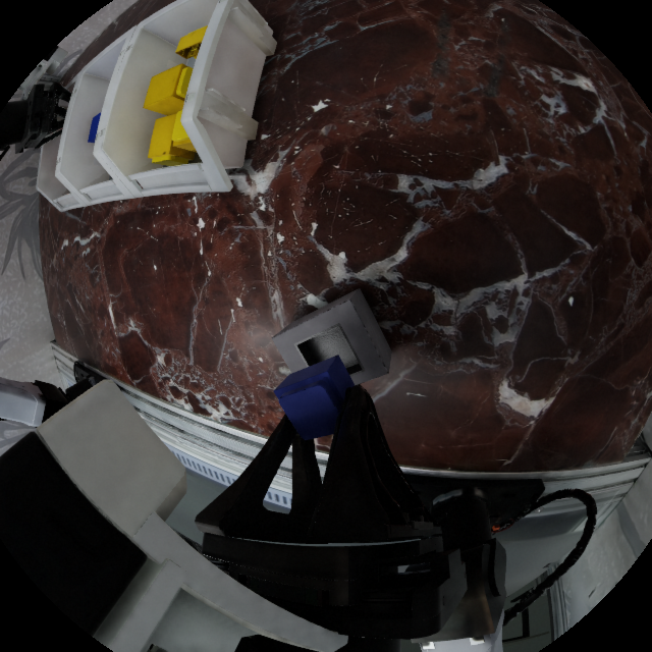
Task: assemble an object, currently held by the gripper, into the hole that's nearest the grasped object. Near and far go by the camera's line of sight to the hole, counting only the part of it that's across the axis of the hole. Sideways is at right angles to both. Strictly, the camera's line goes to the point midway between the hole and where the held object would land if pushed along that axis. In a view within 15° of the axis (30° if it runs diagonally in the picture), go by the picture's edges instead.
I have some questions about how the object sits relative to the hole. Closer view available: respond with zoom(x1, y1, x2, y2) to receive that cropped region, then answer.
zoom(250, 280, 420, 450)
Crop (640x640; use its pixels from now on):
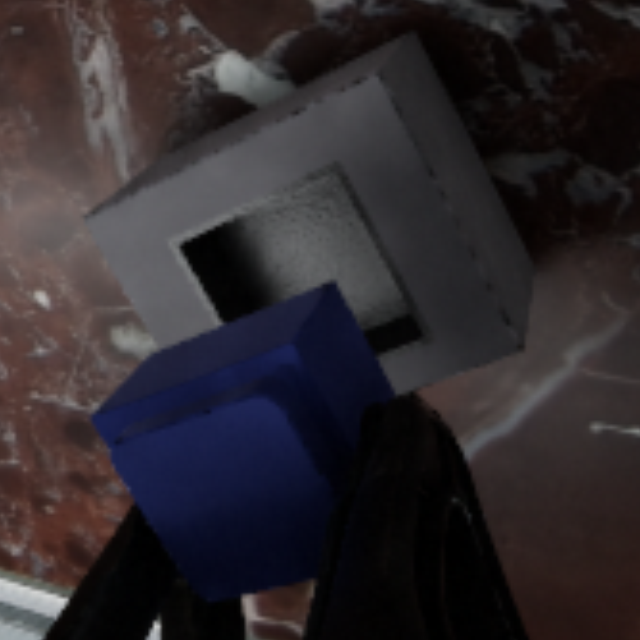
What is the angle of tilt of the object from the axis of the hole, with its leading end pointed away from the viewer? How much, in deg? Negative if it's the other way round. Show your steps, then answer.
If it were straight, the object would be seen about 36° from end-on
It's seen about 35° from end-on
Its rear end leans 36 - 35 = 1° toward the viewer, so its leading end points away from the viewer
Answer: 1
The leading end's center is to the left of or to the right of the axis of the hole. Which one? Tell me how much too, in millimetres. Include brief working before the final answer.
Leading end at (290, 414), hole at (298, 291)
Gap along the axis ≈ 37.0 mm
Pushed straight in, it lands at (348, 303)
Its miss has a component of 49.7 px to the right
Scale that way ≈ 5.71 px/mm
Offset = 49.7 / 5.71 = 8.7 mm
Answer: right, 8.7 mm
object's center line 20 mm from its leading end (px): (244, 490)
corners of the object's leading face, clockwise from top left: (148, 354), (334, 278), (438, 472), (252, 527)
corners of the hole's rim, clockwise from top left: (177, 244), (335, 171), (424, 337), (266, 396)
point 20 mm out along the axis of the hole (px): (264, 343)
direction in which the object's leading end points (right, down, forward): [0.29, -0.28, 0.91]
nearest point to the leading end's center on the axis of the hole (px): (229, 396)
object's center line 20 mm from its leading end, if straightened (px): (246, 494)
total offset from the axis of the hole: 9.2 mm
